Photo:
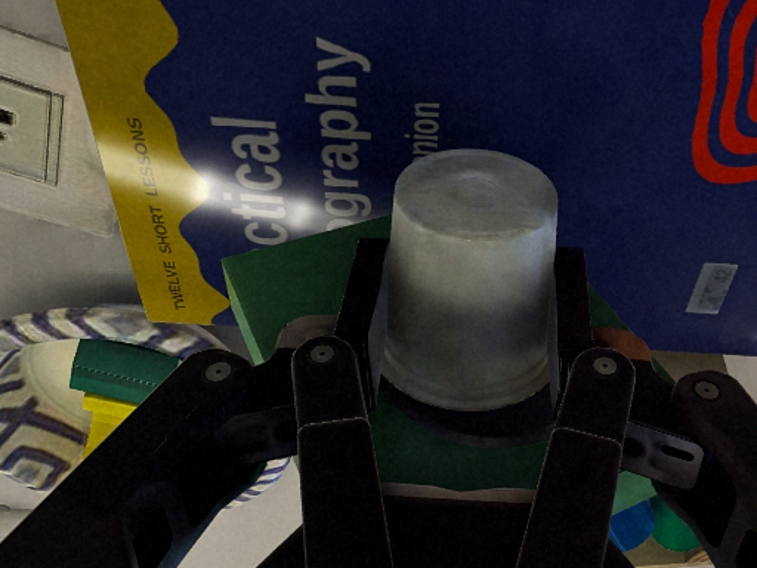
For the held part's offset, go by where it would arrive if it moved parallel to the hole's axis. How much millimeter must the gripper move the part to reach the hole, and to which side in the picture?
6 mm to the right
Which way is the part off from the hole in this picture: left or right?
left
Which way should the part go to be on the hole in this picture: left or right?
right
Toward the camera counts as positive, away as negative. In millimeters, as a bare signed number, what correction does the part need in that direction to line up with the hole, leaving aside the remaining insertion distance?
4
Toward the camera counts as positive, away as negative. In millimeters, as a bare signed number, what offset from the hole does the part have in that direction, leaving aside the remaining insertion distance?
-4
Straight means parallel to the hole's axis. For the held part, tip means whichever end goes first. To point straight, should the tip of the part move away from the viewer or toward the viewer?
away
